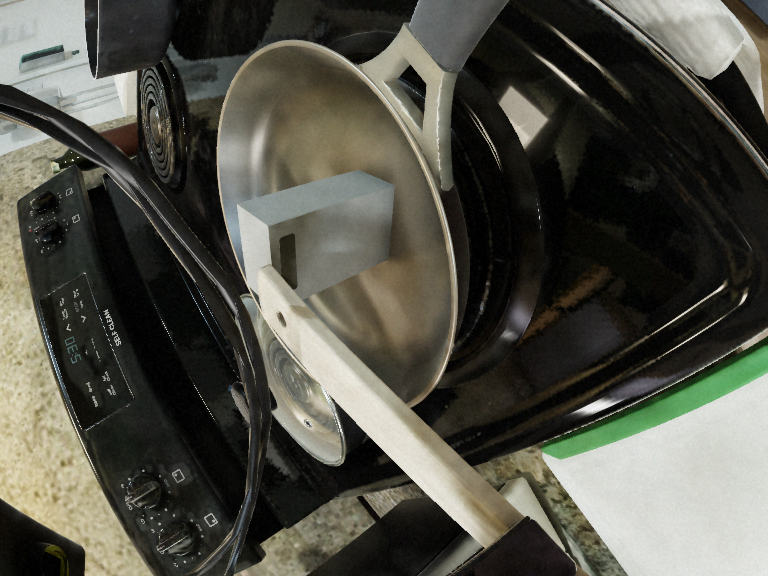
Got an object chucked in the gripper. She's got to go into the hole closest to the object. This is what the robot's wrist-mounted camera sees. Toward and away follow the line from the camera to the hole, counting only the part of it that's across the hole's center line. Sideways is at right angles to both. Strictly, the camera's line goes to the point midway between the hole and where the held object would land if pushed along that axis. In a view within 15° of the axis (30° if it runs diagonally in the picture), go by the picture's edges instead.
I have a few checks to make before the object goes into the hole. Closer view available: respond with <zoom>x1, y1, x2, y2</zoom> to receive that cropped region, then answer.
<zoom>170, 180, 430, 440</zoom>
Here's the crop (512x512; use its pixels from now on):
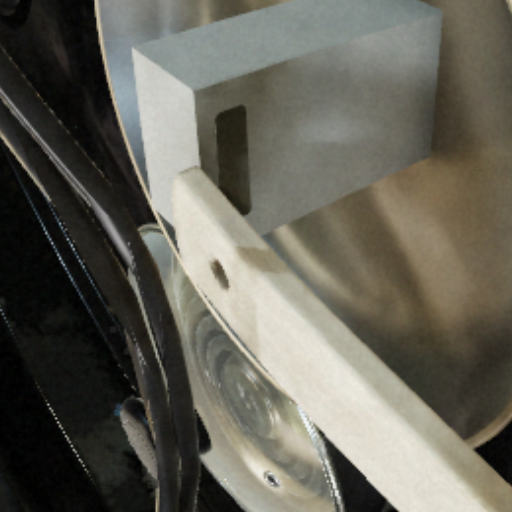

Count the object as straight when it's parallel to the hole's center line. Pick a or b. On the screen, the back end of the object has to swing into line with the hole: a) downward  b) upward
b

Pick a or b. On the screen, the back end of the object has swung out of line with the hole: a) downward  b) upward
a

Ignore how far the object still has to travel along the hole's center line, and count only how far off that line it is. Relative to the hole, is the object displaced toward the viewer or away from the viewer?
Toward the viewer

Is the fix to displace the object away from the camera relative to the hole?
Yes

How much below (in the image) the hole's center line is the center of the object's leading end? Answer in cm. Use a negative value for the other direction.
+1.4

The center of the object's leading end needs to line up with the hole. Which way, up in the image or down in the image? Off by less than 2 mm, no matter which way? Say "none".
Up

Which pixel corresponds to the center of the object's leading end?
(183, 209)

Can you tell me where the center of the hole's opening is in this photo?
(233, 166)

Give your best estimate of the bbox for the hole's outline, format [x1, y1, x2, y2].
[213, 103, 251, 225]

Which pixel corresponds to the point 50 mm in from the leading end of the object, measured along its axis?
(316, 362)

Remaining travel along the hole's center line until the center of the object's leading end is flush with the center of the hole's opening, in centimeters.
0.1 cm

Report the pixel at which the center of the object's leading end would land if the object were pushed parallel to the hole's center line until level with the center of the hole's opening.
(180, 207)
